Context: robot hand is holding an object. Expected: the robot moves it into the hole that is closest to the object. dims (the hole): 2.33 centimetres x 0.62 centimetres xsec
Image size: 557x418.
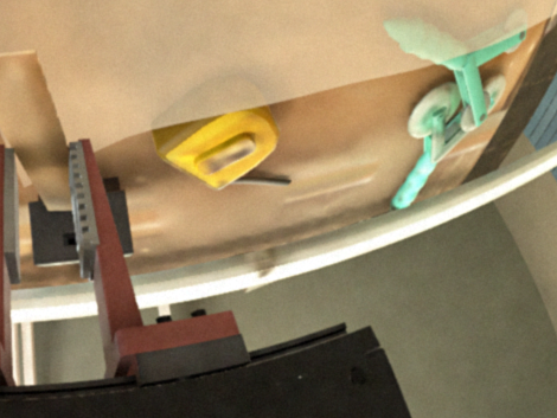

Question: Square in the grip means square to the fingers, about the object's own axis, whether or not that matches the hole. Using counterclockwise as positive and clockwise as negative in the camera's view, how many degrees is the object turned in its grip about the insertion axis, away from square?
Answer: -7°
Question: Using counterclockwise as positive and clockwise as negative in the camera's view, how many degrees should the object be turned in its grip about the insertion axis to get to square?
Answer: +7°
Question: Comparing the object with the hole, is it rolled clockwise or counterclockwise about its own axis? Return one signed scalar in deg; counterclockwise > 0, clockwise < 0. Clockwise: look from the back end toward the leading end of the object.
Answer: -7
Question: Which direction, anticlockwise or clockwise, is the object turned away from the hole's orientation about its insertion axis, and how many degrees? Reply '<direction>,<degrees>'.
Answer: clockwise,7
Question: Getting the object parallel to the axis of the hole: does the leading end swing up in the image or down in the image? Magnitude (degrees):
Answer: up, 12°
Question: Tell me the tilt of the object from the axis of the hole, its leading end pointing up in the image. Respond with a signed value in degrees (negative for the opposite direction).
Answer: -12
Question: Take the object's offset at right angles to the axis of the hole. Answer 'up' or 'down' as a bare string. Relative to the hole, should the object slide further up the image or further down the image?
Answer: down
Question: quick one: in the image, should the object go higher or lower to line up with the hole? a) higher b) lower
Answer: b
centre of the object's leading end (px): x=68, y=209
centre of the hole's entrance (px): x=86, y=237
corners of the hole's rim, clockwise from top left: x=62, y=234, x=108, y=228, x=110, y=240, x=63, y=246
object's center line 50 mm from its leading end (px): x=45, y=158
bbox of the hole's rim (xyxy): [62, 228, 110, 246]
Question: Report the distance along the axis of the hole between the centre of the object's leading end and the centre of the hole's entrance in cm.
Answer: Hard to tell when looking along the axis: roughly 1.3 to 3.6 cm. A side view would help.
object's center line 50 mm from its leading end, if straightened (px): x=56, y=186
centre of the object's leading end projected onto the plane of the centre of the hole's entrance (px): x=73, y=217
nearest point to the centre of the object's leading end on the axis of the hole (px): x=83, y=232
